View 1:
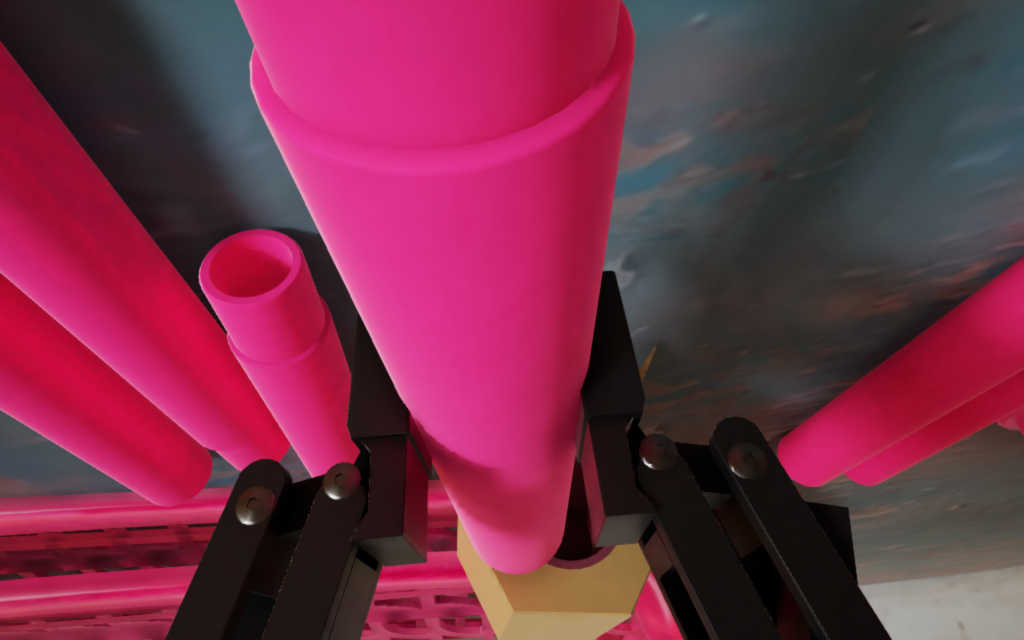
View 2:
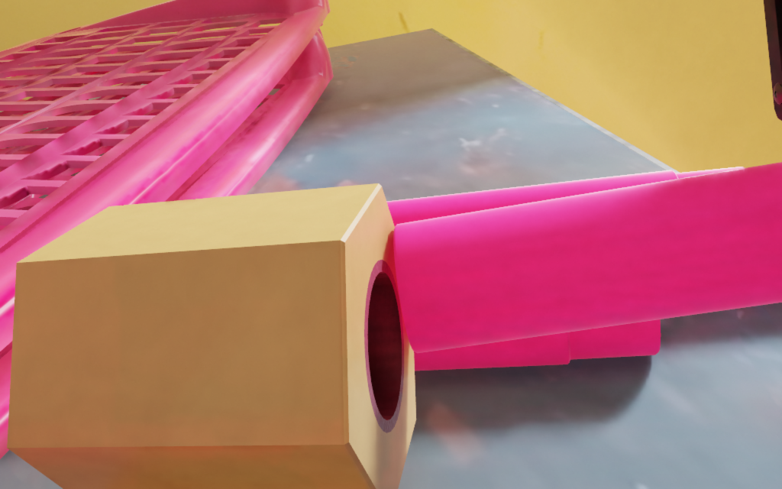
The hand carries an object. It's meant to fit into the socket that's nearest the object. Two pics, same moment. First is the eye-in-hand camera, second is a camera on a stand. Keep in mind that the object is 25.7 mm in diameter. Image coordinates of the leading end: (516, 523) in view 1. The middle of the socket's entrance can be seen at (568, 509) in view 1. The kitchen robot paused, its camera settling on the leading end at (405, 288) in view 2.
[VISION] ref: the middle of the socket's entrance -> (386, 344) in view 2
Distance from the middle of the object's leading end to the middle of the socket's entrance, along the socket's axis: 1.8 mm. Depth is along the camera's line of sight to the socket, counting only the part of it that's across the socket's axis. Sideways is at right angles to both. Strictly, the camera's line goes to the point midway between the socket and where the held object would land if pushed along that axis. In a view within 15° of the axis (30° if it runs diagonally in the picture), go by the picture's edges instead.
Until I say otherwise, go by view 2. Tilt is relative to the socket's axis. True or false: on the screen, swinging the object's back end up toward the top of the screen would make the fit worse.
True
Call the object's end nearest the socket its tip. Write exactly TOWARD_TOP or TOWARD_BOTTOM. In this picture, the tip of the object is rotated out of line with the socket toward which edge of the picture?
TOWARD_BOTTOM
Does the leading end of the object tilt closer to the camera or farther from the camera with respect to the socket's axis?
Closer
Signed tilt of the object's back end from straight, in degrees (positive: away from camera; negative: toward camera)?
+5.0°
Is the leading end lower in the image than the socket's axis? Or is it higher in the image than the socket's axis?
Higher
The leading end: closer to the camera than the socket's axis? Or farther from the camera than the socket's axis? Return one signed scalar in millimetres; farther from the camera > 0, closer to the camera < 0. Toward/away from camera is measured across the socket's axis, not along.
11.1
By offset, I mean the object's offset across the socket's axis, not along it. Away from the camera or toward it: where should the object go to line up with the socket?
Toward it
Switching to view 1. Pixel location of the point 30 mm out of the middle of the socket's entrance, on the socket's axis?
(588, 471)
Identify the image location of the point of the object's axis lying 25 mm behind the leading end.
(512, 498)
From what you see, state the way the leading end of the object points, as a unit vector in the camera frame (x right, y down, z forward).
[0.04, 0.52, 0.86]
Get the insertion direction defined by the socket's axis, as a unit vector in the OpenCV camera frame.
[-0.08, 0.56, 0.83]
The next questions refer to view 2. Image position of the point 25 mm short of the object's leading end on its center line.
(532, 269)
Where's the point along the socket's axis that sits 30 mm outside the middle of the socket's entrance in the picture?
(553, 338)
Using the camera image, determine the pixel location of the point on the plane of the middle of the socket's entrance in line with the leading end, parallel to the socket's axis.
(396, 289)
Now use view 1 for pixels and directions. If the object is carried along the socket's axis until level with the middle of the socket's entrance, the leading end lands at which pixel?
(515, 525)
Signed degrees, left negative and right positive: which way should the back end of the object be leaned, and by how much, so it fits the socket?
+5.1°
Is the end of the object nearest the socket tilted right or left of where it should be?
right
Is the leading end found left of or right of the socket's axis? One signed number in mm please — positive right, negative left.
-11.4
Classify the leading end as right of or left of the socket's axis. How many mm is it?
11.4 mm left
